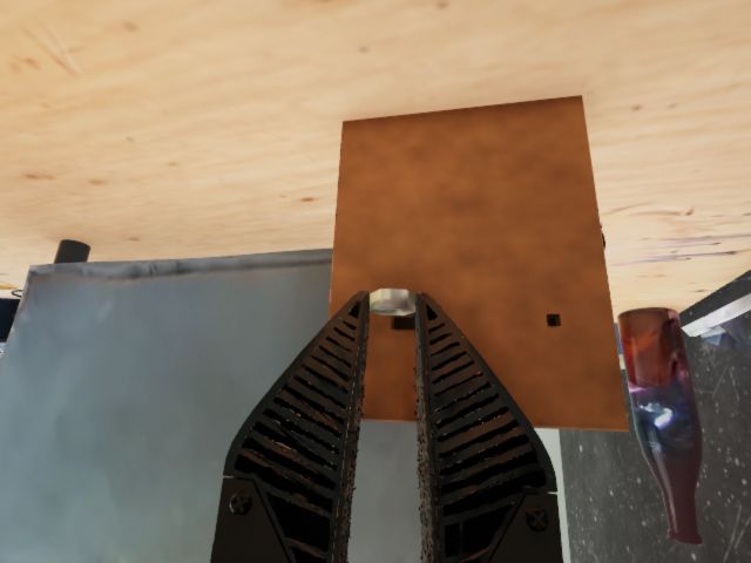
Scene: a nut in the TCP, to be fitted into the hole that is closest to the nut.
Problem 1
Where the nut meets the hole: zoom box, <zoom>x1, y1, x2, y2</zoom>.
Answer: <zoom>350, 260, 470, 380</zoom>
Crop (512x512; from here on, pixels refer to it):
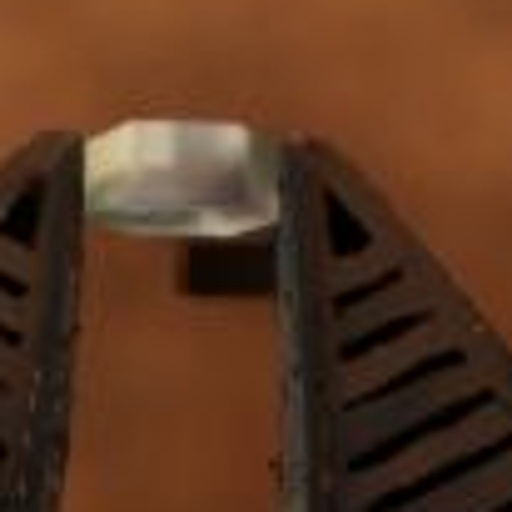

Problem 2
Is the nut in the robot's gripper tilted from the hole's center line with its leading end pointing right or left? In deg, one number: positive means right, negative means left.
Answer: -11

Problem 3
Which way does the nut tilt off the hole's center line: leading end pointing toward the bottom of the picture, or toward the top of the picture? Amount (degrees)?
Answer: 2° up

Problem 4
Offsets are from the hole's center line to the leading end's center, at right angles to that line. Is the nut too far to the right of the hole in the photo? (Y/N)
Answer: N

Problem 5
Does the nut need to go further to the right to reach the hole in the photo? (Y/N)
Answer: Y

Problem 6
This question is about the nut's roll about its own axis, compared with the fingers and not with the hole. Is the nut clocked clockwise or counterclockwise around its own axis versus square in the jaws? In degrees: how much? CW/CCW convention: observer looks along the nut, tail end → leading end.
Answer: 1° counterclockwise

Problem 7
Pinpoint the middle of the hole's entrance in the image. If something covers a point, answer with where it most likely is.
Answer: (254, 260)

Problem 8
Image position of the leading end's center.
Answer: (180, 199)

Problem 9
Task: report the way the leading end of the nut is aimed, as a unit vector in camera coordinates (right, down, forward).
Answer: [0.02, 0.28, 0.96]

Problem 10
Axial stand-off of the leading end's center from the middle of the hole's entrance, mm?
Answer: Unclear when looking along the axis: probably 30 to 47 mm. A look from the side would help.

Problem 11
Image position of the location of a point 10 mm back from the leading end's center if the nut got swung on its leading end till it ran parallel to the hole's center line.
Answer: (154, 161)

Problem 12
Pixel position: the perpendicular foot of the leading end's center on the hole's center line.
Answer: (192, 151)

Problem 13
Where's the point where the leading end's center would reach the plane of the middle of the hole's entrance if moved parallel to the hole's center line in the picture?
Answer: (244, 299)
